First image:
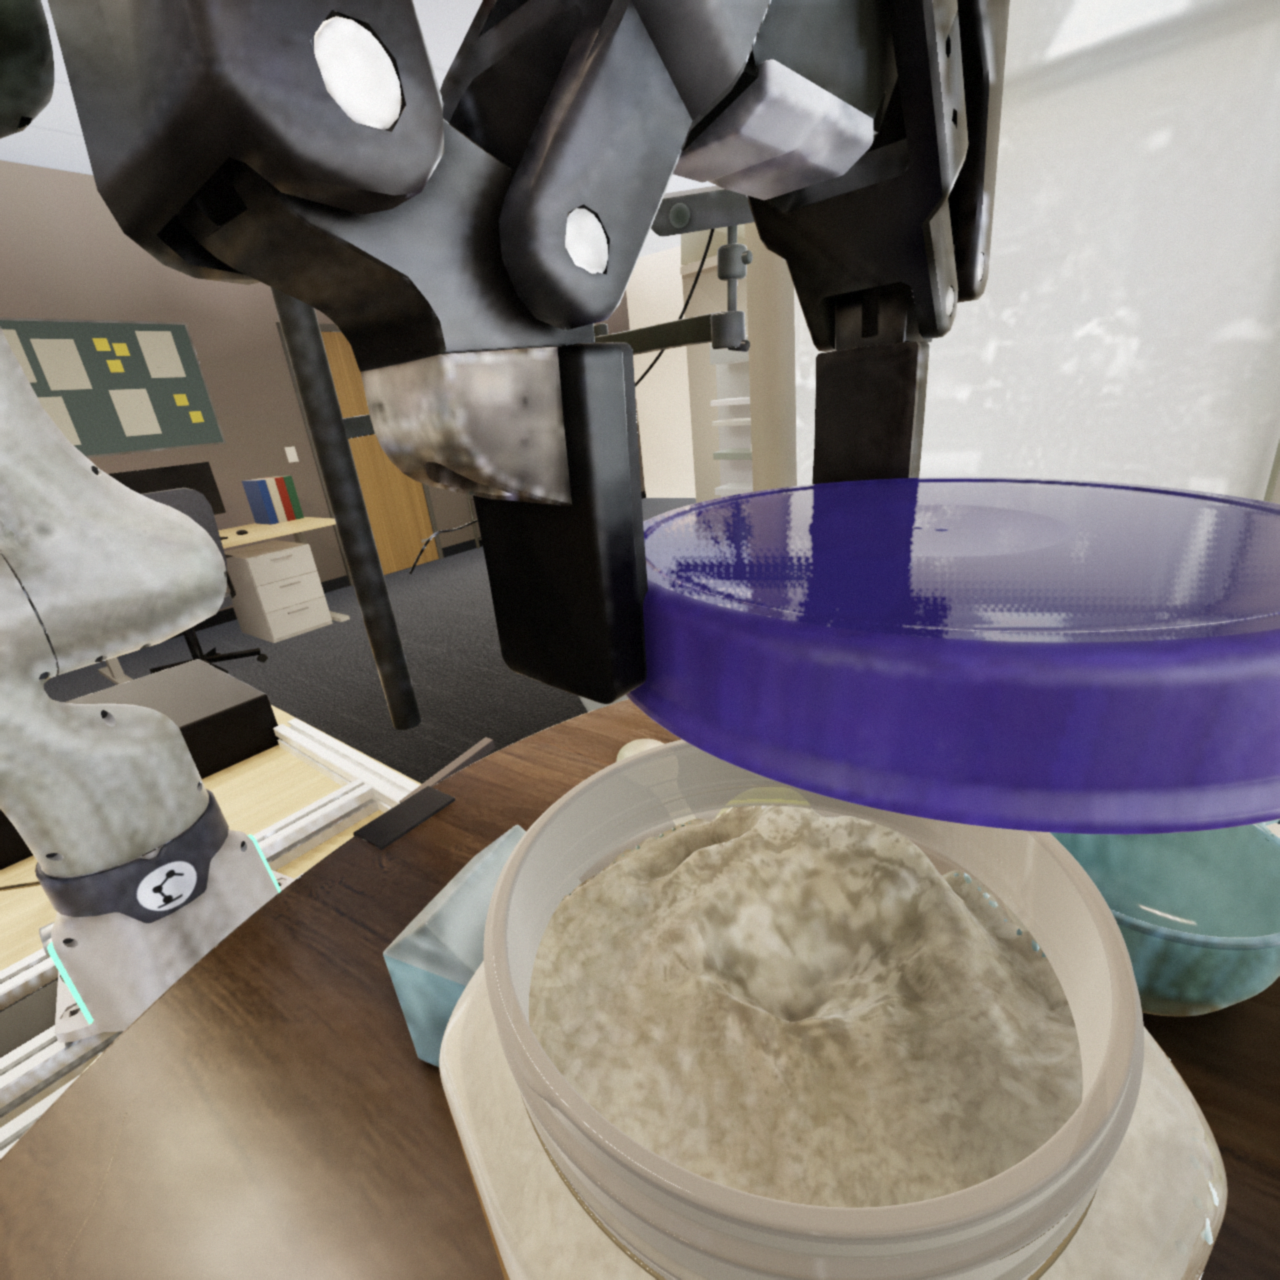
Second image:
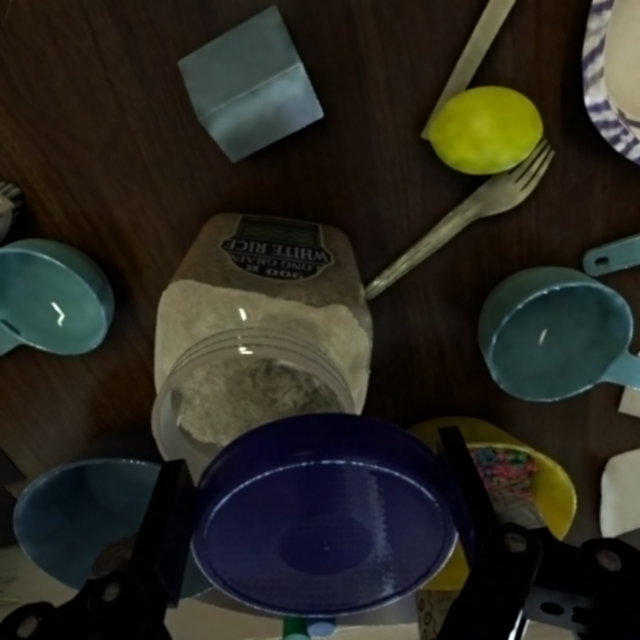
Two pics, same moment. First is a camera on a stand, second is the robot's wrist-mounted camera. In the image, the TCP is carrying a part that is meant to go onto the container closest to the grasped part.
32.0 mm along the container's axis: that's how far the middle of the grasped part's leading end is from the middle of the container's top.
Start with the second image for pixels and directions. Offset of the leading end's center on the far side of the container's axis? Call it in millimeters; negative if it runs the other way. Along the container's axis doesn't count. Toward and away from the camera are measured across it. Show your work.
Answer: The second image: leading end at (323, 508), container at (255, 437)
The first image: leading end at (920, 625), container at (776, 868)
Let g be the gap along the axis, d the offset away from the second image's camera, and s the offset to the right in the second image
s ≈ 27.9 mm
In the second image it looks 23.5 mm out along the axis: 0.69 g + 0.72 d - 0.07 s = 23.5
In the first image it looks 35.9 mm out along the axis: 0.74 g - 0.44 d + 0.51 s = 35.9
Solving: g = 32.0 mm, d = 4.6 mm
Answer: 4.6
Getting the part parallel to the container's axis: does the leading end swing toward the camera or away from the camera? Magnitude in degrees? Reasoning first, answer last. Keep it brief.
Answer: If it were straight, the part would be seen about 52° from end-on
It's seen about 53° from end-on
Its tail end leans 53 - 52 = 1° away from the camera, so its leading end points toward the camera
Answer: away, 1°
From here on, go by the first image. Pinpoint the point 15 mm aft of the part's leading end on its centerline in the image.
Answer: (929, 526)
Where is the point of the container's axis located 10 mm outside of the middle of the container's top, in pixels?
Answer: (775, 814)
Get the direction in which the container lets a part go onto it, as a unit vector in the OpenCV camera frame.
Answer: [0.09, 0.93, 0.36]
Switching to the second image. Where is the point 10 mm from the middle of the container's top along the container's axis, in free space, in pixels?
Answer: (253, 454)
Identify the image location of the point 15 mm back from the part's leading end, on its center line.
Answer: (325, 545)
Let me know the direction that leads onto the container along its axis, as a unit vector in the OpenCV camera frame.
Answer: [-0.04, -0.49, 0.87]
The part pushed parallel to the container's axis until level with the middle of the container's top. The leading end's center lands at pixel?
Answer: (320, 446)
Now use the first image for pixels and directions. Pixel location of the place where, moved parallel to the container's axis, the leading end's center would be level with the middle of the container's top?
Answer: (905, 800)
